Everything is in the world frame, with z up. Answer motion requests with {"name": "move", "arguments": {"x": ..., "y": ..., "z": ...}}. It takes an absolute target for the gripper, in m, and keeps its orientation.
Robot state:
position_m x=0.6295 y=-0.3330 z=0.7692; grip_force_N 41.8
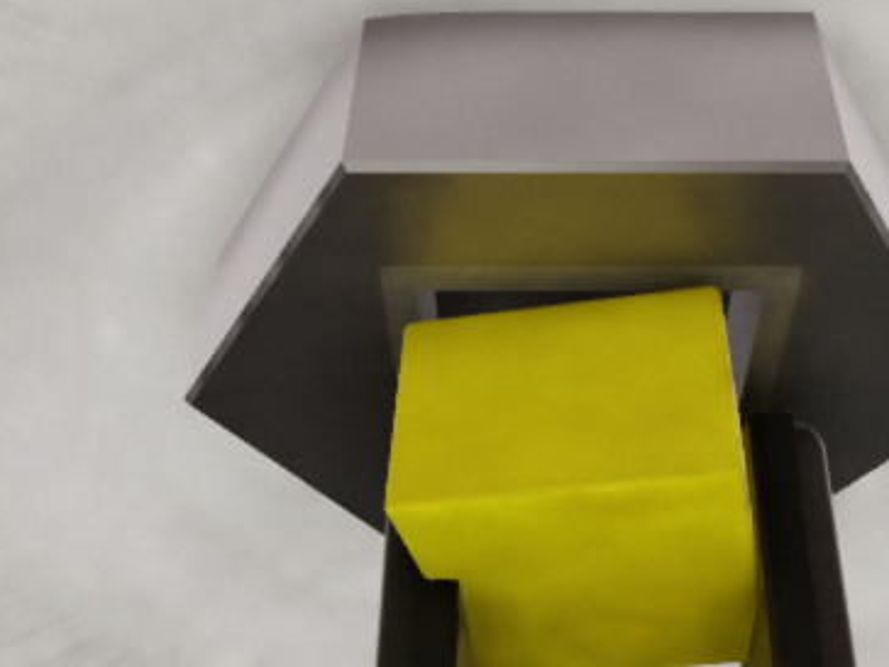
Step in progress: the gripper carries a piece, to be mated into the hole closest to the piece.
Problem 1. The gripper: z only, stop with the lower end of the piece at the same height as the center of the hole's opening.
{"name": "move", "arguments": {"x": 0.6295, "y": -0.3330, "z": 0.7673}}
